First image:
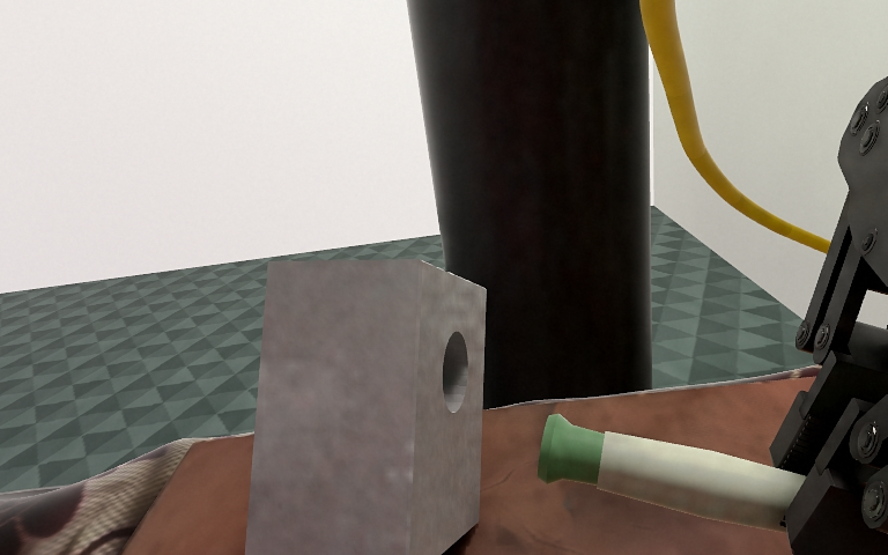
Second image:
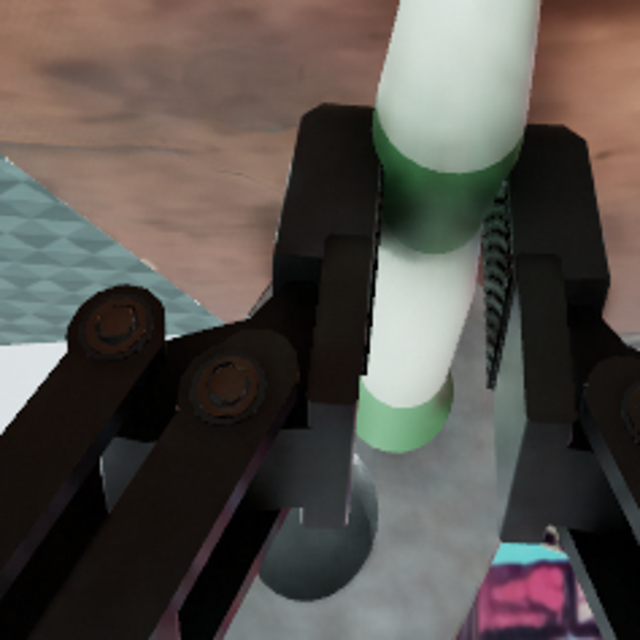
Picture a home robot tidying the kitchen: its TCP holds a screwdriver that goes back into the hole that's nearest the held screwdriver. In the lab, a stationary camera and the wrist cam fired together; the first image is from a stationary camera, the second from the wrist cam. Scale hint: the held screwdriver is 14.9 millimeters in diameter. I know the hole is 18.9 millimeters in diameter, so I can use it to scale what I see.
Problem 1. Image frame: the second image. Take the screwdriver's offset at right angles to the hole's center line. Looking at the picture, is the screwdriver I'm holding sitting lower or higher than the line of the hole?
higher
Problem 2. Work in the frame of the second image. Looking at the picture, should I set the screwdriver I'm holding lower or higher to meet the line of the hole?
lower
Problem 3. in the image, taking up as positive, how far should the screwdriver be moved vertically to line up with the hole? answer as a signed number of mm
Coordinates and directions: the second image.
-10.9 mm
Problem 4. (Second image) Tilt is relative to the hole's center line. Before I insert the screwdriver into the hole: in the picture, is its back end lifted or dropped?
Lifted
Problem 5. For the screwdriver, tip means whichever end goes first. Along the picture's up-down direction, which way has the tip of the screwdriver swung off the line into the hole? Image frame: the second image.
Downward
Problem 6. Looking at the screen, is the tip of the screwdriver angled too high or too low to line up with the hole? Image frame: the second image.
Too low
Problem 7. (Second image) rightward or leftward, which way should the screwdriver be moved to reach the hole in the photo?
leftward
